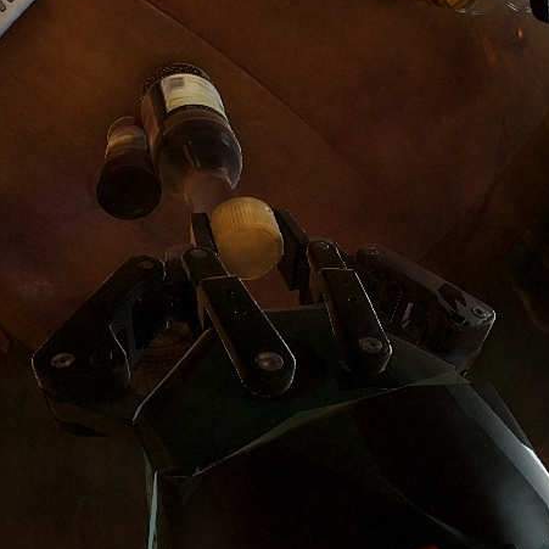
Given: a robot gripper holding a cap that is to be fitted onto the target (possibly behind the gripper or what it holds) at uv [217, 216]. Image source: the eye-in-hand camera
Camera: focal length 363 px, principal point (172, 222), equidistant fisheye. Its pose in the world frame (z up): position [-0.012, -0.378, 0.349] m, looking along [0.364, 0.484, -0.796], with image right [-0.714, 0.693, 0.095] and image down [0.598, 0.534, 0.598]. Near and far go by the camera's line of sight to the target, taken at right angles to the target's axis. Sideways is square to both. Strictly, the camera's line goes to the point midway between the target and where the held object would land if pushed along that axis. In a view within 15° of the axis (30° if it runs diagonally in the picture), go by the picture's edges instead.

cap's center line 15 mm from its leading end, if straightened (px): (248, 249)
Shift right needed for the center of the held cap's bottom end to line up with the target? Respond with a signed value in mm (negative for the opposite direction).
-8
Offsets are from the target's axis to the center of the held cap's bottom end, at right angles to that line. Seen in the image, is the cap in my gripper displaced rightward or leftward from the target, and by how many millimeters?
Rightward, 8 mm
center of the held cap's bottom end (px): (240, 227)
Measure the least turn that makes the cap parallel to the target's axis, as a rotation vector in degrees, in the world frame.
[-4, -3, 0]
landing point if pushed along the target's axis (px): (234, 211)
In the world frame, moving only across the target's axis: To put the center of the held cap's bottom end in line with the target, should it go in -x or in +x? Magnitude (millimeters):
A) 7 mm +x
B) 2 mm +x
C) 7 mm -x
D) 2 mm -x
A
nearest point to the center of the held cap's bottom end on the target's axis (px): (223, 233)
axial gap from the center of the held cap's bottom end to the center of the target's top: 13 mm
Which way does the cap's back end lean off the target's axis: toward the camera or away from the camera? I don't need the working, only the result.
toward
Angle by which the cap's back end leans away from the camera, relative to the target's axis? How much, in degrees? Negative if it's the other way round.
-3
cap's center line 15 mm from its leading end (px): (245, 248)
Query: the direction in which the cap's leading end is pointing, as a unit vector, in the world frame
[-0.04, 0.07, -1.00]
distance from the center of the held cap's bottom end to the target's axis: 8 mm
